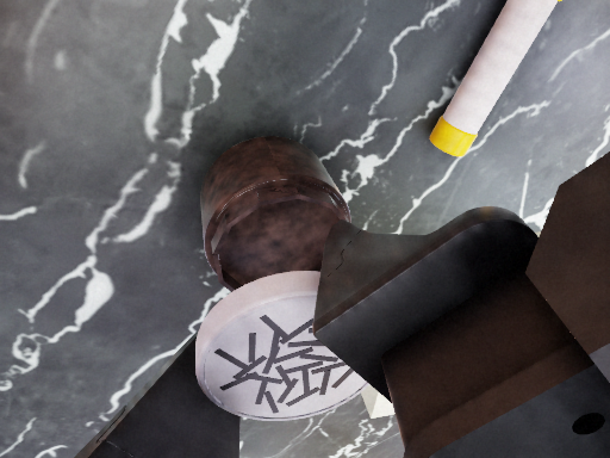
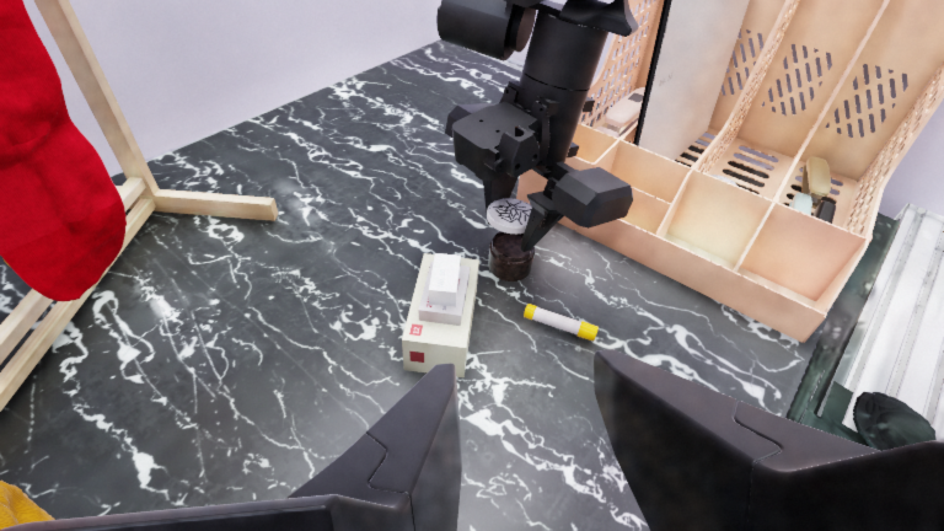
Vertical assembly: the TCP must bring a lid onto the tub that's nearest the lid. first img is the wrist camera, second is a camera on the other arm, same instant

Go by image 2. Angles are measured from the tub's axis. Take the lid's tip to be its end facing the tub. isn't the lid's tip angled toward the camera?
yes
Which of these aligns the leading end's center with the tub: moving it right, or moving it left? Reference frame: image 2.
right
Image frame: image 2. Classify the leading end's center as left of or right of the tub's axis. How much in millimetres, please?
5.0 mm left
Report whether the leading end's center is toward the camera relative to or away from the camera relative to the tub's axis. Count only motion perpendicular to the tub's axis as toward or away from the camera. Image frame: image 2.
away
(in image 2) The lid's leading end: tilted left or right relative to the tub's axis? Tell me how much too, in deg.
0.5 degrees left
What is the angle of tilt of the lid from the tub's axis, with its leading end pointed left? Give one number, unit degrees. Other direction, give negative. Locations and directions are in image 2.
0.5
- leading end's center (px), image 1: (291, 339)
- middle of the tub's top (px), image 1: (285, 255)
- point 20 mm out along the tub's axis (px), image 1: (301, 304)
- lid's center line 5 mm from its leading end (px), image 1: (294, 355)
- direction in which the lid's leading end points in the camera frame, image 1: [-0.16, -0.60, 0.78]
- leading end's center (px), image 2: (511, 219)
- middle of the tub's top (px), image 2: (513, 243)
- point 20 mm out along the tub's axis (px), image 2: (515, 228)
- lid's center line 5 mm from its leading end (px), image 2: (512, 214)
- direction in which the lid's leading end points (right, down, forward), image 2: [-0.08, 0.75, 0.66]
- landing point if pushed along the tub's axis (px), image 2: (508, 239)
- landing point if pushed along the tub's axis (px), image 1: (270, 268)
